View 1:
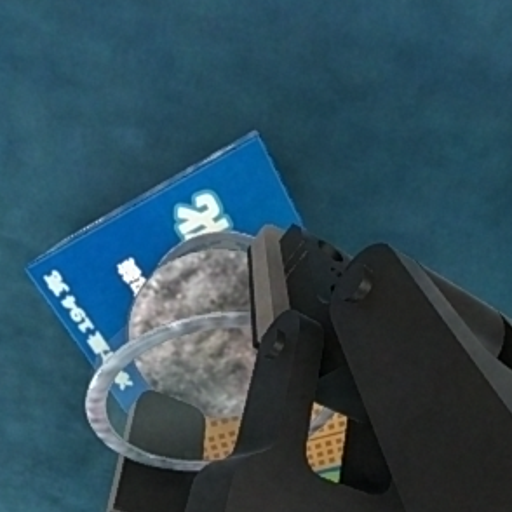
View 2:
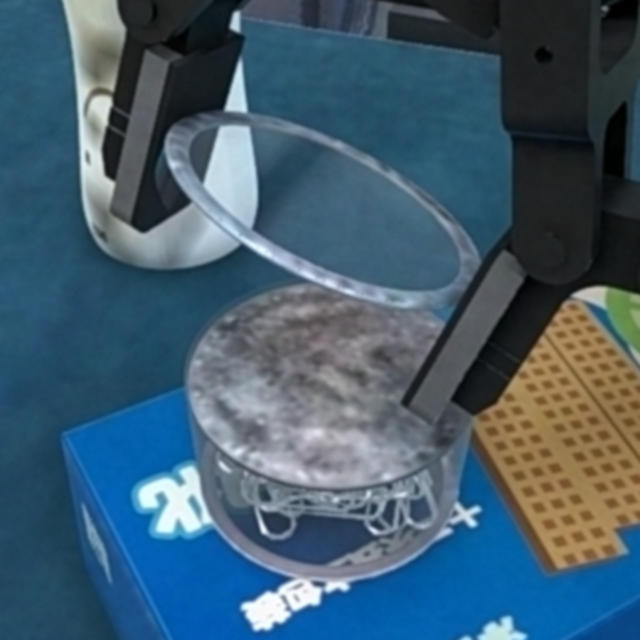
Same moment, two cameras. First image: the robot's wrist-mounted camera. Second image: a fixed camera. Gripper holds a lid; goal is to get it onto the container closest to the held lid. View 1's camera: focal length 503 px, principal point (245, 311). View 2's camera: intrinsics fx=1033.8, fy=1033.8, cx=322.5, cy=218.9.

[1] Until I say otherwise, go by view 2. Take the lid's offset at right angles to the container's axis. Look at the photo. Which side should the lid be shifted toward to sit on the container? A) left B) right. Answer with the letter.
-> B

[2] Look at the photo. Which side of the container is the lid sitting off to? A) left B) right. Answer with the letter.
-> A

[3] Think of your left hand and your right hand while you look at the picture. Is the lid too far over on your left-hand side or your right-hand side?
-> It's too far over on the left-hand side.

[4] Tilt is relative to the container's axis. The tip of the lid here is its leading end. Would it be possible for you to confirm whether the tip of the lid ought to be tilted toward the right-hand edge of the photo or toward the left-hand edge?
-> It ought to be tilted toward the right-hand edge.

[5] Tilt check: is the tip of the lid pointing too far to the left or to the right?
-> left

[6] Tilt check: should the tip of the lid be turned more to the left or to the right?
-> right

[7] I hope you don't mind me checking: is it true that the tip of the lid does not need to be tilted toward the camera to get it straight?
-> Yes

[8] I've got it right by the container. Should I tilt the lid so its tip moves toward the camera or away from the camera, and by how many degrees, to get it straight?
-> Tip away from the camera, 10°

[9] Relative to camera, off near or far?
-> Far

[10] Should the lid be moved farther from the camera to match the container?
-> No

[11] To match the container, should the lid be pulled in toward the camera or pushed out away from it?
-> Pulled in
